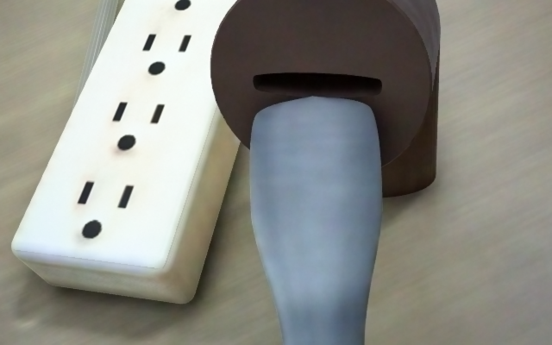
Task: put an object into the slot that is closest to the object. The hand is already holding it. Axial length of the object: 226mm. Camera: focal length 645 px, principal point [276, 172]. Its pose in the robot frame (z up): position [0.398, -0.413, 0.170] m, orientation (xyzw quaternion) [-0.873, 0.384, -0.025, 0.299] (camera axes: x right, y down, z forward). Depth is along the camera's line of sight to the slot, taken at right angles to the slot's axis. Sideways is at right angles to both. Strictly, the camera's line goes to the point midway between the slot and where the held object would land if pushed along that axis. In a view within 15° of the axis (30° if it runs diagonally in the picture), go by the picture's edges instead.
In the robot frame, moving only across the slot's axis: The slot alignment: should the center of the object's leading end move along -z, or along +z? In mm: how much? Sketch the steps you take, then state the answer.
Move right ≈ -0.8 mm, along [0.34, -0.85, -0.41]
Move to the far side ≈ -1.9 mm, along [-0.58, 0.16, -0.80]
z: -0.8 × -0.41 + -1.9 × -0.8 = 1.8 mm
=> +z, 1.8 mm
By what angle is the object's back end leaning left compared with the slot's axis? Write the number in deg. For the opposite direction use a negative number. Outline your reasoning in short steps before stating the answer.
Leading end at [313, 99]
50 mm back along its center line: [315, 272]
If it were straight, that would be at [234, 259]
The difference has a component of 77.8 px right
At about 7.51 px/mm, that's 77.8 / 7.51 = 10.4 mm
Its back end leans asin(10.4 / 50) = 12° that way, so its leading end points left
=> -12
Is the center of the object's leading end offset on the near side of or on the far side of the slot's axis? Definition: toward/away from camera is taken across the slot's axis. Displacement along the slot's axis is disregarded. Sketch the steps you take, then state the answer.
Leading end at [313, 99], slot at [315, 85]
Gap along the axis ≈ 2.1 mm
Pushed straight in, it lands at [315, 95]
Its miss has a component of 8.5 px to the far side
Scale that way ≈ 4.51 px/mm
Offset = 8.5 / 4.51 = 1.9 mm
=> Far side
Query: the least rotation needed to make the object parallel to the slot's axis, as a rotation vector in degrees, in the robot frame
[-6, -1, -11]
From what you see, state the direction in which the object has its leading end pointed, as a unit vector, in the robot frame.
[0.62, 0.68, -0.39]
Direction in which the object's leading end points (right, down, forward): [0.04, -0.55, 0.83]
